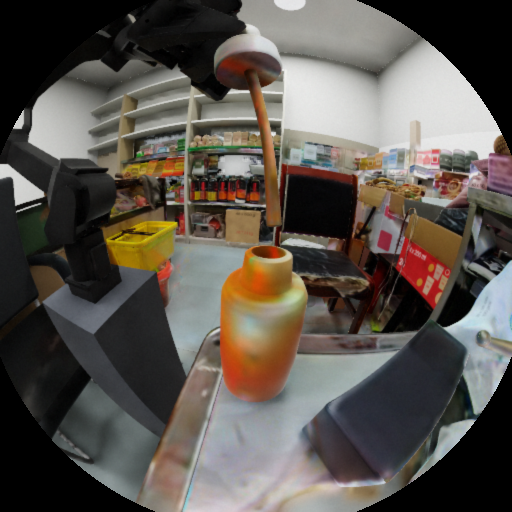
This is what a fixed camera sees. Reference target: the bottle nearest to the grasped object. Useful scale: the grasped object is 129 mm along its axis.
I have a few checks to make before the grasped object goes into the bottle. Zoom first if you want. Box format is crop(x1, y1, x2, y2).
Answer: crop(180, 160, 310, 290)
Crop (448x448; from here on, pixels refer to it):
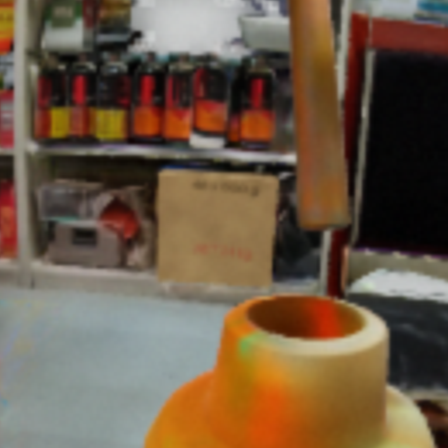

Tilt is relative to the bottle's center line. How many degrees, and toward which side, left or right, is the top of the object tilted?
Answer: 11 degrees, left

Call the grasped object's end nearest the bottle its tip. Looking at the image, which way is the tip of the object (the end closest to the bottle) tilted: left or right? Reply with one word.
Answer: right

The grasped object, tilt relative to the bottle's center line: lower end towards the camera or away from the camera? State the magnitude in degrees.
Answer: 11° towards

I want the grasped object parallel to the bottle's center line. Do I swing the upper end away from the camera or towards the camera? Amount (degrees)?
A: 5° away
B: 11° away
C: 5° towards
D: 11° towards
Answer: D

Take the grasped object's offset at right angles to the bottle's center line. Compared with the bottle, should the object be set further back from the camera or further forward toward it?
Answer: Further forward

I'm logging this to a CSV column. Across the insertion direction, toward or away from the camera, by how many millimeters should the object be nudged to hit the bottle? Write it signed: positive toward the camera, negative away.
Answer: 8.2
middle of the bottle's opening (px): [306, 316]
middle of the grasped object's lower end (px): [325, 231]
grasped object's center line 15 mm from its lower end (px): [312, 118]
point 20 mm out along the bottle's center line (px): [321, 157]
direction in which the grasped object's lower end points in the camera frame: [0.12, 0.97, 0.19]
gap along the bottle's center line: 9.2 mm
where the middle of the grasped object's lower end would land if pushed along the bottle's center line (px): [319, 295]
